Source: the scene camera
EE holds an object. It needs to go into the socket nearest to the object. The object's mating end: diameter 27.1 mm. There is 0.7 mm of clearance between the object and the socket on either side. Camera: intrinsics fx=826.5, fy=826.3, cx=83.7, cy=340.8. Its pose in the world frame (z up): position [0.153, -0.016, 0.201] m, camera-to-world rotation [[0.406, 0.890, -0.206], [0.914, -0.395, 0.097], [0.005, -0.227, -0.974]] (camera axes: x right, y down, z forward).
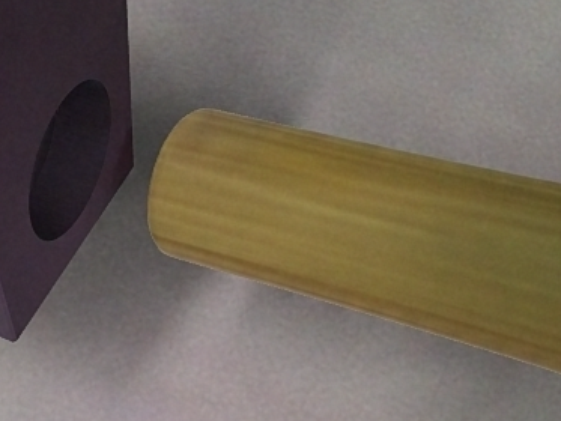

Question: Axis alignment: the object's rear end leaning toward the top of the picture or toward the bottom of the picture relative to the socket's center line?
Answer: up
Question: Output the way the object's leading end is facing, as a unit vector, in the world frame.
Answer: [-0.71, -0.56, -0.43]
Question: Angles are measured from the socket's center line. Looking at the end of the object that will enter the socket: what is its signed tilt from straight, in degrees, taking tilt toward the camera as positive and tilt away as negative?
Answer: -11.8°
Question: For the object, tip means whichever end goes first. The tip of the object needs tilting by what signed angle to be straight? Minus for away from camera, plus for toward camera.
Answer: +11.8°
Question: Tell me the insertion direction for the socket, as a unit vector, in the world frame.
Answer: [-0.75, -0.62, -0.22]
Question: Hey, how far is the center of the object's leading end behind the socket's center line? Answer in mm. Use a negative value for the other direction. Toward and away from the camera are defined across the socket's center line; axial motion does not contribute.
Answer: 14.5
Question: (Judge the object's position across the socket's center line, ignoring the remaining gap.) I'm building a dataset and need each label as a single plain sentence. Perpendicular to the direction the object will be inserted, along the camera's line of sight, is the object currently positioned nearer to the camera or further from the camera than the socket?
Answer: It is positioned further from the camera.
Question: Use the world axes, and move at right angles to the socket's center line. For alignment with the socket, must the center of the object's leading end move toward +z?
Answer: yes
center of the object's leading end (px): (183, 182)
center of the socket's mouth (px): (72, 162)
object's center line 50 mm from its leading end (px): (467, 255)
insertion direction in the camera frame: [-0.87, -0.37, 0.31]
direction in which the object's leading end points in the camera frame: [-0.80, -0.32, 0.51]
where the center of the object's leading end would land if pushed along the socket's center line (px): (106, 156)
